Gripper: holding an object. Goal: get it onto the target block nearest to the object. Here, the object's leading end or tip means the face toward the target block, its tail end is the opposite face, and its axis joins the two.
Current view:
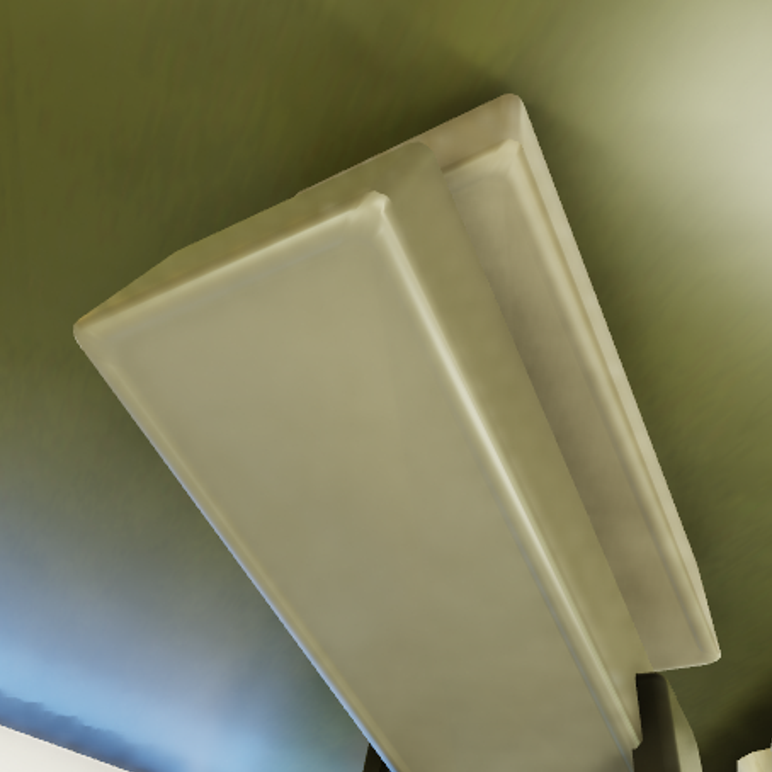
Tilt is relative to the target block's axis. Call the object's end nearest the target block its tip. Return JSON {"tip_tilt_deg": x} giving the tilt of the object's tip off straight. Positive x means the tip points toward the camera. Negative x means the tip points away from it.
{"tip_tilt_deg": -5.6}
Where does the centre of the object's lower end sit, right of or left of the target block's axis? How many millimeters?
left, 12.6 mm
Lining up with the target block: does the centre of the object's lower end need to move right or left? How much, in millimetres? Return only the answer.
right, 12.6 mm
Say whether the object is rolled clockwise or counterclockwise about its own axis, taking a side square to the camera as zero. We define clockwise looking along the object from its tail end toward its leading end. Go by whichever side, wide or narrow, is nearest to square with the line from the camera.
counterclockwise
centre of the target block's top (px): (526, 498)
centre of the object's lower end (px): (457, 520)
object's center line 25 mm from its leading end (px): (437, 630)
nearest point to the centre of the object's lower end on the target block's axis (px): (526, 528)
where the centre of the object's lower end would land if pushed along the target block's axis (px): (460, 491)
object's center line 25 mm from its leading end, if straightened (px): (446, 641)
